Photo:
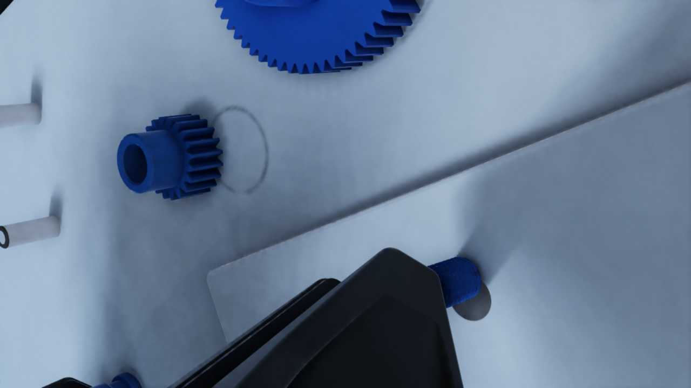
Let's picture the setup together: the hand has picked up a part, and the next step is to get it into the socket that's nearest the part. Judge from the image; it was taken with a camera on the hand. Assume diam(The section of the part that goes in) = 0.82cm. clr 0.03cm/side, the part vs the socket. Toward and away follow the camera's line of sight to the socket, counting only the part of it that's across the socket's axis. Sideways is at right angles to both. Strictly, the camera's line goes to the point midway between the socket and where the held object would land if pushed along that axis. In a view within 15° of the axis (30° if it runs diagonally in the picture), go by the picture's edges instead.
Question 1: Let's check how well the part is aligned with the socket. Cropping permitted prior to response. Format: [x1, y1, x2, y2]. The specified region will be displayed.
[380, 180, 540, 340]
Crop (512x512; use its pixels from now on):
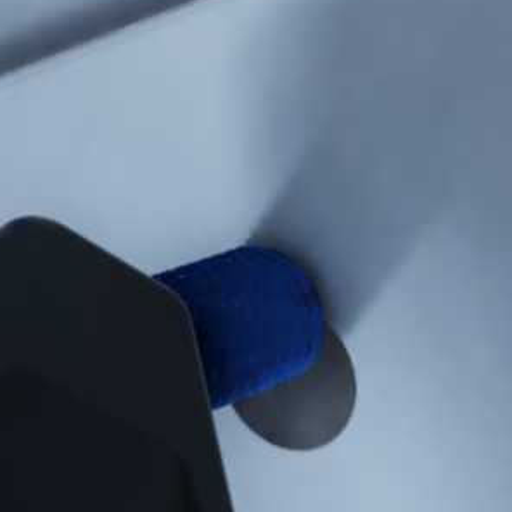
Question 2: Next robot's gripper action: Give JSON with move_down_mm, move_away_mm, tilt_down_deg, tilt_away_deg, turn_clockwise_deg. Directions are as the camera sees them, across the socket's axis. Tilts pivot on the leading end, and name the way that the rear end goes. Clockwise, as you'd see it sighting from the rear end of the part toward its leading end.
{"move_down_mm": 3.9, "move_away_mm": 2.1, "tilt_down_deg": 3, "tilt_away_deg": 0, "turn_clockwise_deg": 0}
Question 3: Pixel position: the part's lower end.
[265, 312]
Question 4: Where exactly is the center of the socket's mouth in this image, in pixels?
[286, 376]
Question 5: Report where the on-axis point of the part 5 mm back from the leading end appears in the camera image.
[218, 329]
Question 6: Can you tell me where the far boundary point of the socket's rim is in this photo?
[231, 403]
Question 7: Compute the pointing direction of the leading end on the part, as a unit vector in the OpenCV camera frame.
[0.65, -0.11, 0.75]
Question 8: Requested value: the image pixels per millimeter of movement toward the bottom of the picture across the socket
17.0
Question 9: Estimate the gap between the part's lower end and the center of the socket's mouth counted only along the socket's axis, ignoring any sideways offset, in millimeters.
1.9 mm
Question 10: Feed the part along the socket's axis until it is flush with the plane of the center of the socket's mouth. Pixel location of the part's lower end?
[281, 305]
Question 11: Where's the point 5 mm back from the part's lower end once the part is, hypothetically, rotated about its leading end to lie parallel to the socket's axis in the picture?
[220, 334]
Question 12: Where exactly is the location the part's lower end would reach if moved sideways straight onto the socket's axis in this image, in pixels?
[270, 385]
